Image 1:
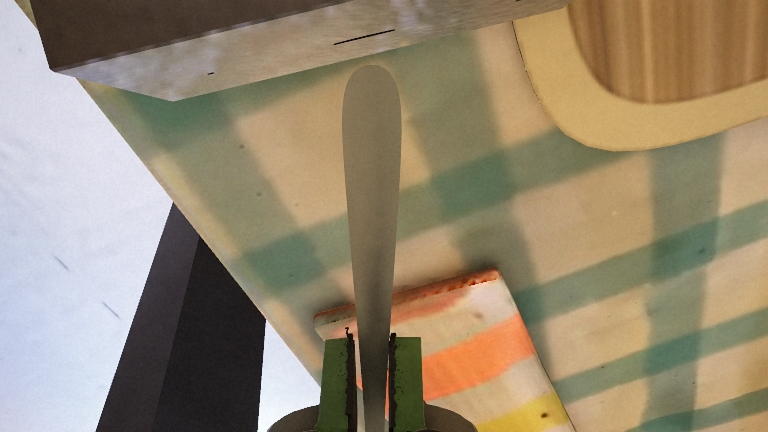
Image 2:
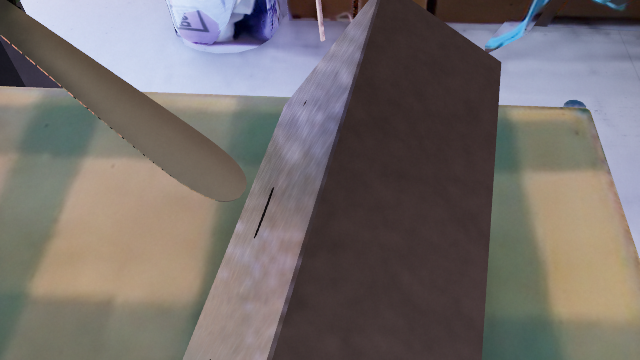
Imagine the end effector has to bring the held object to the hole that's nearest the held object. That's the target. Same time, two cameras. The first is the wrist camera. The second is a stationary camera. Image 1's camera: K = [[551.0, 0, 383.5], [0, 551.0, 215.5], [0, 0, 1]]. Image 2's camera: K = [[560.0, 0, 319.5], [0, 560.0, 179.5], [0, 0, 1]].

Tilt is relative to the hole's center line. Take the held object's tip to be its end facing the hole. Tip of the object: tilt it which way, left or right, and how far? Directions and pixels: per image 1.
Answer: 13° to the left

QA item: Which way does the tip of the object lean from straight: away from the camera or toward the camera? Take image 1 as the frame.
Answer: The tip leans 6° toward the camera.

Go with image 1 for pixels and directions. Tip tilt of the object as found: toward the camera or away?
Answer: As found, the tip is tilted 6° toward the camera.

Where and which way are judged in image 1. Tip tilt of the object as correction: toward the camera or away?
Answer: As correction, the tip should be tilted 6° away from the camera.

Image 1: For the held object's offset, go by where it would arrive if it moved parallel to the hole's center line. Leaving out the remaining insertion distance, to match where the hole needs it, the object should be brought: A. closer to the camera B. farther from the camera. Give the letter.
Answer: B

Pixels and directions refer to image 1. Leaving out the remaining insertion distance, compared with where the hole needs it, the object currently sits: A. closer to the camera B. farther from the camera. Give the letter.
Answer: A
